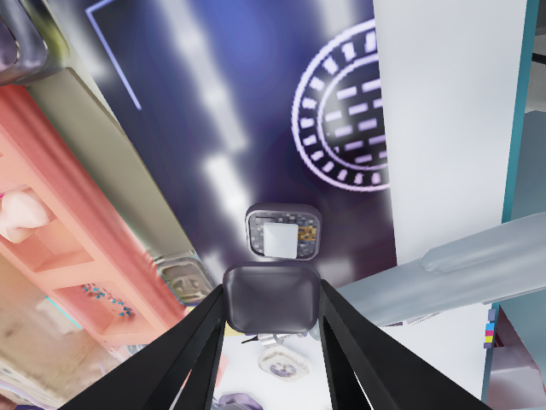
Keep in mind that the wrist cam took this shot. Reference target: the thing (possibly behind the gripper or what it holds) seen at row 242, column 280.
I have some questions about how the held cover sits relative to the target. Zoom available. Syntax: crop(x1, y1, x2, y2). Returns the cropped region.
crop(170, 170, 370, 370)
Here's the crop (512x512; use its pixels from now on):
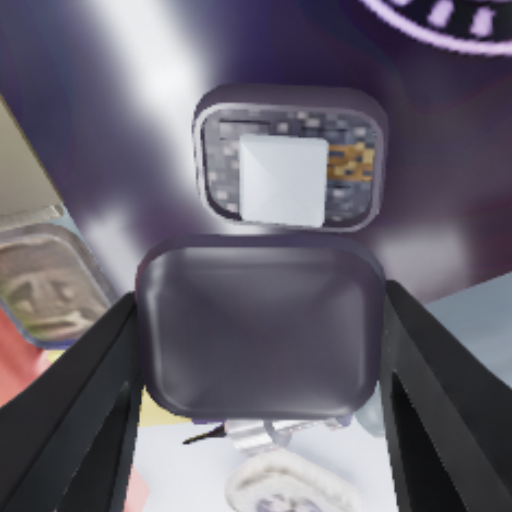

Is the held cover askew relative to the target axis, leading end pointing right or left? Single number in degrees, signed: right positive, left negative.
-5

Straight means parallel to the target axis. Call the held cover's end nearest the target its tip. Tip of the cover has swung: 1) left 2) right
1

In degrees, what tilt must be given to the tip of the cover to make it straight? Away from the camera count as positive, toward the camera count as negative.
-15°

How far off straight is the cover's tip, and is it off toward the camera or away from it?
15°, away from the camera

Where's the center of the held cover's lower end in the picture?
[260, 325]

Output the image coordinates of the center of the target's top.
[281, 186]

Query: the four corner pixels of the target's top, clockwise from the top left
[237, 139], [328, 146], [323, 229], [239, 222]

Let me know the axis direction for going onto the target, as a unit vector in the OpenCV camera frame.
[0.13, -0.49, 0.86]

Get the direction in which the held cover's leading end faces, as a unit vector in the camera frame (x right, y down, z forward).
[0.01, -0.27, 0.96]

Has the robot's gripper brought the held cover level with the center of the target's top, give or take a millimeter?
no

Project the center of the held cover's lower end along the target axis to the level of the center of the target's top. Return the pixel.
[282, 184]
